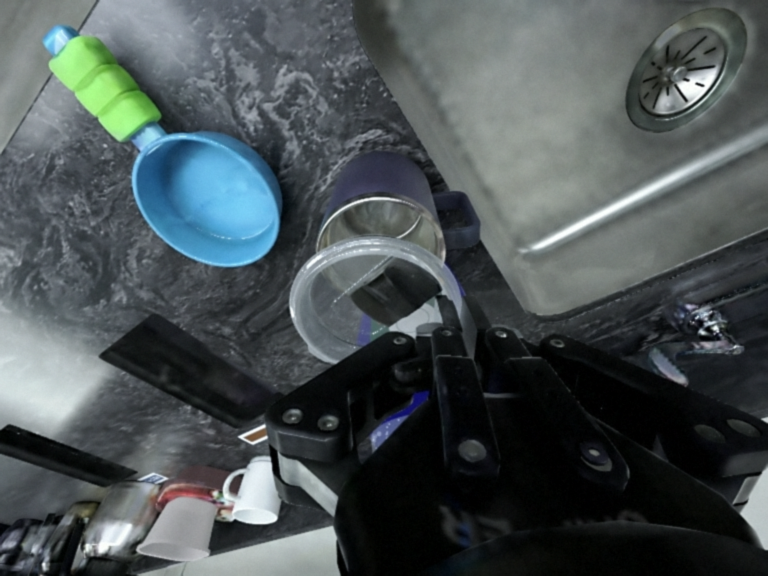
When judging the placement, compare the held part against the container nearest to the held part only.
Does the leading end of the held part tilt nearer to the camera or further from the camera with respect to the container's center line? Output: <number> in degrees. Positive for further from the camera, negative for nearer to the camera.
2

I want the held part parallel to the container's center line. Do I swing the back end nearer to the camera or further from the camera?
Further

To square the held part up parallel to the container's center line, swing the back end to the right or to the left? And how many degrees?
0°

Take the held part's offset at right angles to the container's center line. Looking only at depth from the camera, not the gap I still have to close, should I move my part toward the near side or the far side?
Toward the far side.

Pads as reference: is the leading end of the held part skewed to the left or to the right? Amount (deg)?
Left, 2°

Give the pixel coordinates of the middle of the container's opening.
[380, 258]

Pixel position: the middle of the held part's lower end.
[376, 296]

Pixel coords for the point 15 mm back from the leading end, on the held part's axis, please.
[375, 314]

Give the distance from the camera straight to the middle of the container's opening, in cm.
23.0 cm

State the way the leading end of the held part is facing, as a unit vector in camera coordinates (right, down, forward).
[0.01, -0.60, 0.80]

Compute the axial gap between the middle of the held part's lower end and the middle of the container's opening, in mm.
52 mm

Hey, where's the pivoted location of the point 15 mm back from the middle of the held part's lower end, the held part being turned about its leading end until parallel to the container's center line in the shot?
[375, 315]

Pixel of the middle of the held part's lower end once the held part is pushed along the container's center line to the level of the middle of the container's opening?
[378, 247]

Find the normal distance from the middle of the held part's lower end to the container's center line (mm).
9 mm
